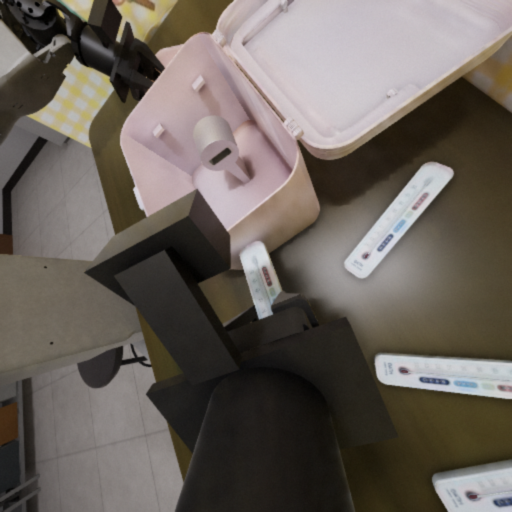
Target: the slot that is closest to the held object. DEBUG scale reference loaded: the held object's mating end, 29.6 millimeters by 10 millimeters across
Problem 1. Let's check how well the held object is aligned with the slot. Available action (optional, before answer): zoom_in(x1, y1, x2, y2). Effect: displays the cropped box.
zoom_in(120, 80, 360, 320)
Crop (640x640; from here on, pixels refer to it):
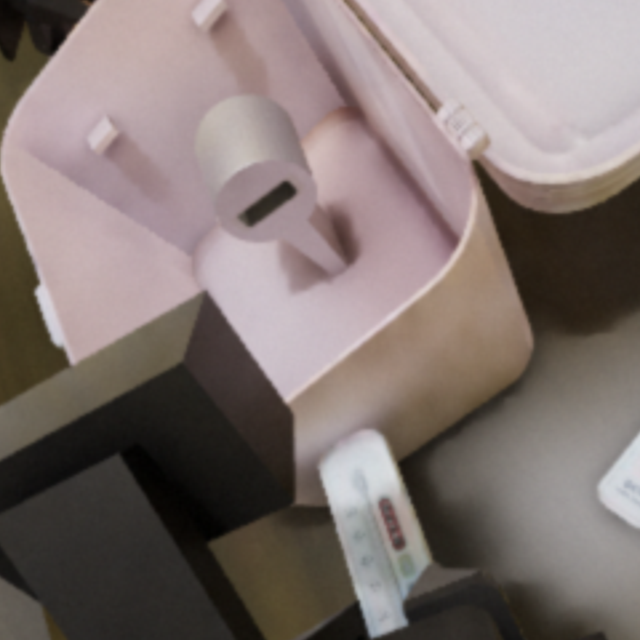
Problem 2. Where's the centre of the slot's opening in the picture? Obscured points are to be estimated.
(267, 204)
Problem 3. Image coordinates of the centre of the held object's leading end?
(349, 441)
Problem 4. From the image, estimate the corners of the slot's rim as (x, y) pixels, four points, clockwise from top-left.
(235, 217), (286, 178), (299, 192), (250, 228)
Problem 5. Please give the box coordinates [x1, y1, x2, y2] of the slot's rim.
[235, 178, 299, 228]
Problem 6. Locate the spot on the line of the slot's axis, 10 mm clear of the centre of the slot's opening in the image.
(273, 221)
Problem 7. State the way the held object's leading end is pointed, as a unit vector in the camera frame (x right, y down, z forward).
[-0.29, -0.85, 0.43]
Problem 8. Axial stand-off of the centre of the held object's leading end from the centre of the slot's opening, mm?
122.8 mm
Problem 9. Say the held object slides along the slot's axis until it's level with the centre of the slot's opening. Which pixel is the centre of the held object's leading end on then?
(269, 208)
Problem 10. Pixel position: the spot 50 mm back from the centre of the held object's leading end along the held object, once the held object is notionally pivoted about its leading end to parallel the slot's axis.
(388, 556)
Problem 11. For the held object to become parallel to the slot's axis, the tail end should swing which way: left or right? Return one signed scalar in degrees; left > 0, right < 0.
-0.2
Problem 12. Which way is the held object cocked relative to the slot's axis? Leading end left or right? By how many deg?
Right, 0.2 degrees
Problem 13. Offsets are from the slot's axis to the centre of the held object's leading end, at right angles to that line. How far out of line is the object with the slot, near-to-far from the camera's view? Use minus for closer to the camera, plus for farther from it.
+2.8 mm
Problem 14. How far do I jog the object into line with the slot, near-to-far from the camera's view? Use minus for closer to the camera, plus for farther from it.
-2.8 mm
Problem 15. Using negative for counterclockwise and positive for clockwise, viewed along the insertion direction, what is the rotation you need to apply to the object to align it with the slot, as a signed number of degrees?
-9.6°
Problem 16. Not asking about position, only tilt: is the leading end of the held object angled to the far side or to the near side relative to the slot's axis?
Far side
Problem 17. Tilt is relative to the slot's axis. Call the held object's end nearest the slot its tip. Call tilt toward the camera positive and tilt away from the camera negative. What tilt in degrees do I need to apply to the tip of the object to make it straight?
+10.3°
